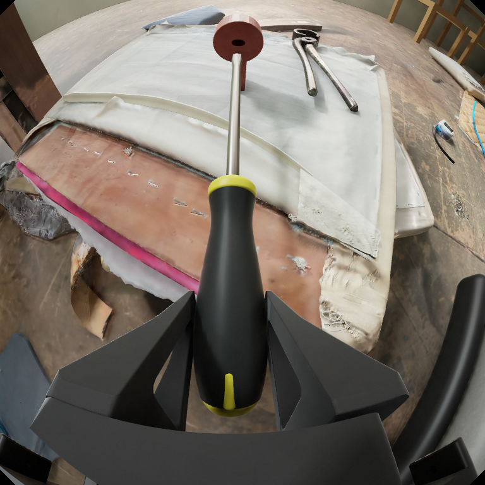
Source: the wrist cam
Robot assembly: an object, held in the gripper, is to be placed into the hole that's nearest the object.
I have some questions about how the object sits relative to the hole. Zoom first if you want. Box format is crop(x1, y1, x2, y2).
crop(190, 0, 290, 100)
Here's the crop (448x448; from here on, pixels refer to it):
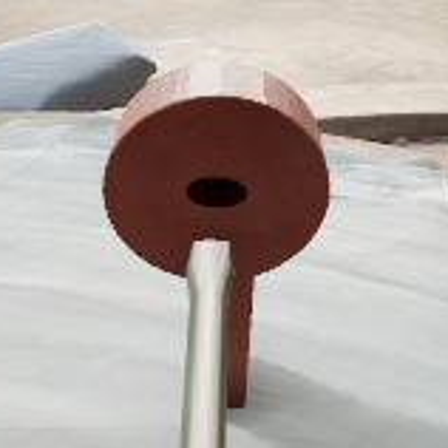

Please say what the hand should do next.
Swing the object's tail end 2.3° closer to the camera, pivoting on its leading end. Shift the object 5.7 mm closer to the camera. Then push it straight in.
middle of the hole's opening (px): (216, 192)
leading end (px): (211, 242)
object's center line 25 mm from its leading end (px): (209, 294)
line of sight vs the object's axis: 26.4°
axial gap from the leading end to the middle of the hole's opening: 17.8 mm
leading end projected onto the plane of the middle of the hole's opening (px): (212, 213)
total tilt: 2.3°
